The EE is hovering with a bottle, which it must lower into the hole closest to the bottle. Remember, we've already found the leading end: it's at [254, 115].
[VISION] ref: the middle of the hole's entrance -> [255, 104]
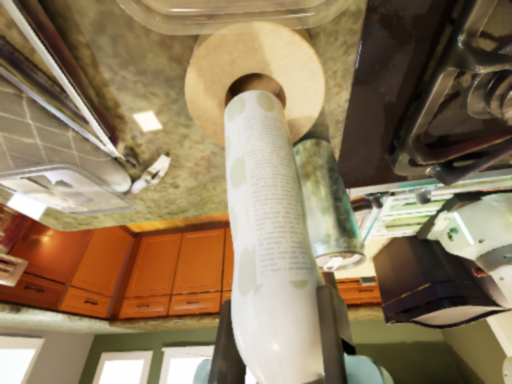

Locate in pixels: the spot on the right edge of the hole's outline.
[286, 102]

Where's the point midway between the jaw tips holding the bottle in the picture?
[279, 293]

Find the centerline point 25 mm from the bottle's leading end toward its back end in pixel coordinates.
[256, 136]

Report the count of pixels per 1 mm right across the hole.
1.1

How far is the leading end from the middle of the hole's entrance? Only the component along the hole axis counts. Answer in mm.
5 mm

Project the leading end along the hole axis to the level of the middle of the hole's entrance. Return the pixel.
[254, 112]

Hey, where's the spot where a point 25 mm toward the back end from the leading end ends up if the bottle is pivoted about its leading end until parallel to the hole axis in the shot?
[254, 133]

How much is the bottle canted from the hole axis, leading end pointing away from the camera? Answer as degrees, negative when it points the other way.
-5

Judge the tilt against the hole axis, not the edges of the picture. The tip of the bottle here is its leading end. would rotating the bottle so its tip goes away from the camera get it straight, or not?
yes

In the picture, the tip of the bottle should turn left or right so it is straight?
right

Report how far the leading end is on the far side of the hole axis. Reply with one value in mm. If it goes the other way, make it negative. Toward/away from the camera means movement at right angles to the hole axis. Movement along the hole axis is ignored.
8
